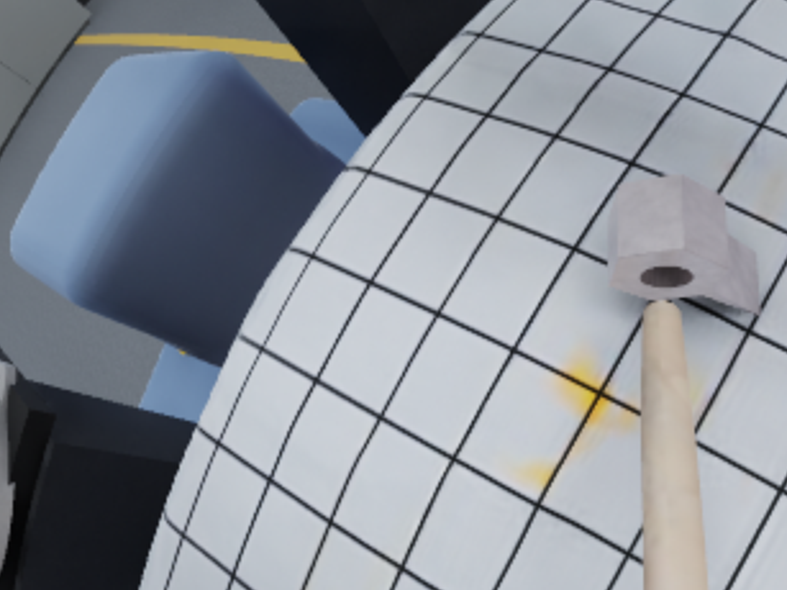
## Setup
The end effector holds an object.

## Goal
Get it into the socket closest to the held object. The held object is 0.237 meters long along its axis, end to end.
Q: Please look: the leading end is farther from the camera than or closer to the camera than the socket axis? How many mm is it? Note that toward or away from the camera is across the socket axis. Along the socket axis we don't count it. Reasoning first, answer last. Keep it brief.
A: Leading end at (661, 313), socket at (666, 277)
Gap along the axis ≈ 14.5 mm
Pushed straight in, it lands at (661, 272)
Its miss has a component of 5.4 px closer to the camera
Scale that way ≈ 1.32 px/mm
Offset = 5.4 / 1.32 = 4.1 mm
Answer: Closer, 4.1 mm
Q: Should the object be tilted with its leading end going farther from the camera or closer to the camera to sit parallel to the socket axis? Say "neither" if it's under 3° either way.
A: Closer
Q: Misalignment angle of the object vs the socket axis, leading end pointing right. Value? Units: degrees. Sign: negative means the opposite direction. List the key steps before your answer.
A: Leading end at (661, 313)
50 mm back along its center line: (666, 437)
If it were straight, that would be at (663, 471)
The difference has a component of 3.5 px right
At about 3.62 px/mm, that's 3.5 / 3.62 = 1.0 mm
Its back end leans asin(1.0 / 50) = 1° that way, so its leading end points left
Answer: -1
